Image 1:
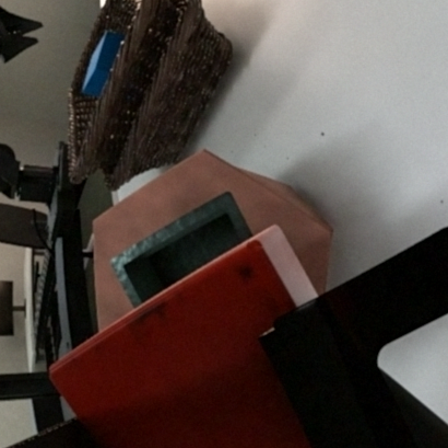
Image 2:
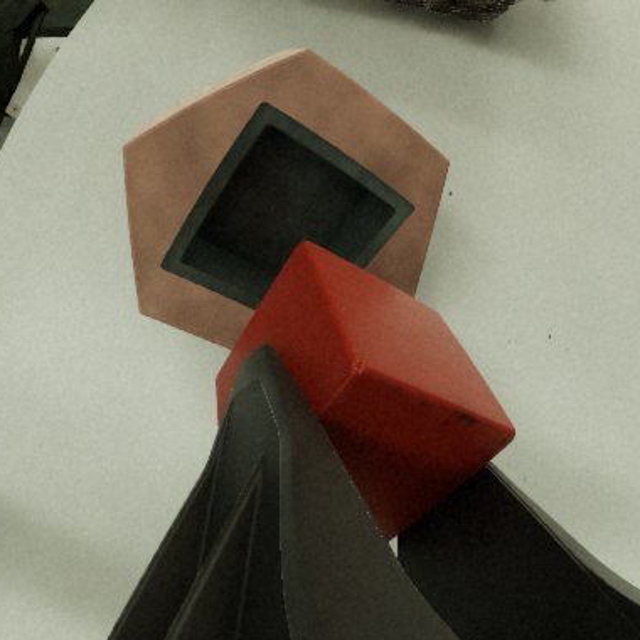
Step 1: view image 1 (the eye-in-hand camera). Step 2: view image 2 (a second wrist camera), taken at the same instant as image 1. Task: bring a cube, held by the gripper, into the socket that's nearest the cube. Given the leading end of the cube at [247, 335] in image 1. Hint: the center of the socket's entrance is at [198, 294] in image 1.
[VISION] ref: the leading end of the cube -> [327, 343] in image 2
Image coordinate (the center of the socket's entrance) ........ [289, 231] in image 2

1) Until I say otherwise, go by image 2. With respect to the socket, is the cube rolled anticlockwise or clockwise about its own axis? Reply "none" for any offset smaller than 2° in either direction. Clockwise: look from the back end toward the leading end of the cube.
anticlockwise
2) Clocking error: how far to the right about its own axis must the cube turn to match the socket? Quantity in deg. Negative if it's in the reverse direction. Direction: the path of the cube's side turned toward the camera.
4
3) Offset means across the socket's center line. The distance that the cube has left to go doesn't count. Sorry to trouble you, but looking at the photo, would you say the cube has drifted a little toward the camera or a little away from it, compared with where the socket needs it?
away
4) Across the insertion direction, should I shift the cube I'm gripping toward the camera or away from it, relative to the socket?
I should shift it toward the camera.
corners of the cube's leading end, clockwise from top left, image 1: [143, 303], [277, 223], [354, 366], [223, 422]
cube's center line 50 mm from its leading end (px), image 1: [205, 439]
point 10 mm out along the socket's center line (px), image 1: [191, 300]
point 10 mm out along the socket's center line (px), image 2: [294, 244]
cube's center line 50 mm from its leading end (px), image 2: [377, 483]
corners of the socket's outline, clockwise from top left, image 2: [267, 122], [397, 210], [306, 321], [179, 261]
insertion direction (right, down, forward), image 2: [-0.18, -0.71, 0.68]
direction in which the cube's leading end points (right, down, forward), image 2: [-0.18, -0.70, 0.69]
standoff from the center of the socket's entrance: 29 mm
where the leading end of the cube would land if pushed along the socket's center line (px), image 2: [308, 292]
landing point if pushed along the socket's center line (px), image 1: [257, 308]
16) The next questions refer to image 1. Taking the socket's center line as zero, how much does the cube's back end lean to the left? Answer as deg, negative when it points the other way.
0
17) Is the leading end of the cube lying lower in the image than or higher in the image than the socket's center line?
lower
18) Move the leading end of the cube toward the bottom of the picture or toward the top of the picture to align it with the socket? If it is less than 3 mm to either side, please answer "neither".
up
